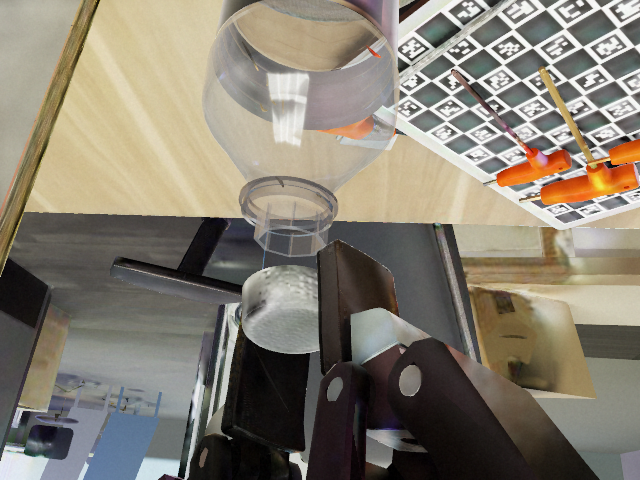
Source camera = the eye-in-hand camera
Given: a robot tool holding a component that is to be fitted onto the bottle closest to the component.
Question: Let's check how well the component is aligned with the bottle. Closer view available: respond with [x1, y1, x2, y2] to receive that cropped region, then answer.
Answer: [210, 180, 430, 400]
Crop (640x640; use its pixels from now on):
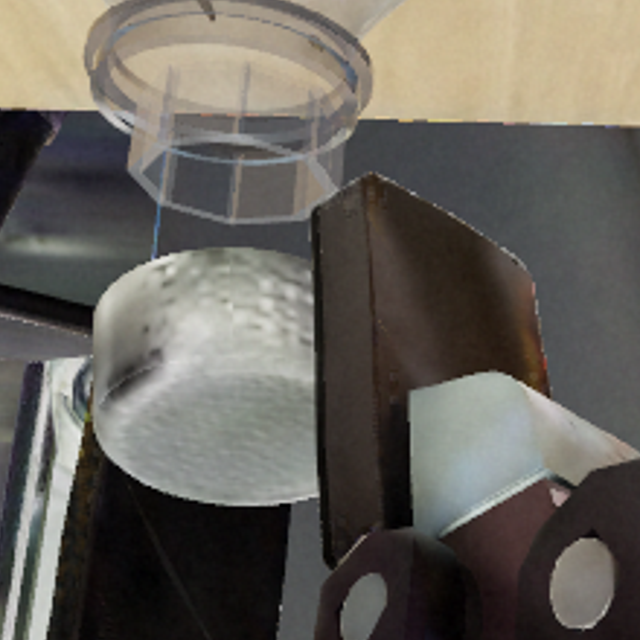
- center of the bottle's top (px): [234, 181]
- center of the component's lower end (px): [237, 332]
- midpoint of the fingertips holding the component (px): [302, 315]
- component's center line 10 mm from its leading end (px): [235, 426]
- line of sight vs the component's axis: 55.7°
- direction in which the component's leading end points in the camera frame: [-0.01, -0.77, 0.64]
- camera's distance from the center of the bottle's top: 15.7 cm
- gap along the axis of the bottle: 17.9 mm
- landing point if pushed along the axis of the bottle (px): [257, 158]
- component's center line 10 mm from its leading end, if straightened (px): [225, 438]
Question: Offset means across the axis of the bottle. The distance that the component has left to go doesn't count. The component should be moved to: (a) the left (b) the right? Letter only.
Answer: a
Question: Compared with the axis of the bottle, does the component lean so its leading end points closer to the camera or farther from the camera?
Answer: farther
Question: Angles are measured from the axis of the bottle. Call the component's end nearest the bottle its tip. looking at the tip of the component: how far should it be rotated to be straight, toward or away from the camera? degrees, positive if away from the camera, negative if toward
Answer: -14.9°
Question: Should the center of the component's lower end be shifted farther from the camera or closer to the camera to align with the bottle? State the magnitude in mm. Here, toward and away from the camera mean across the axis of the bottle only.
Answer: farther, 5.8 mm
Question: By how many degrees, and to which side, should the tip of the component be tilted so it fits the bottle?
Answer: 4.1° to the right
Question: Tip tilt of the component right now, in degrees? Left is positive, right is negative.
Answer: +4.1°
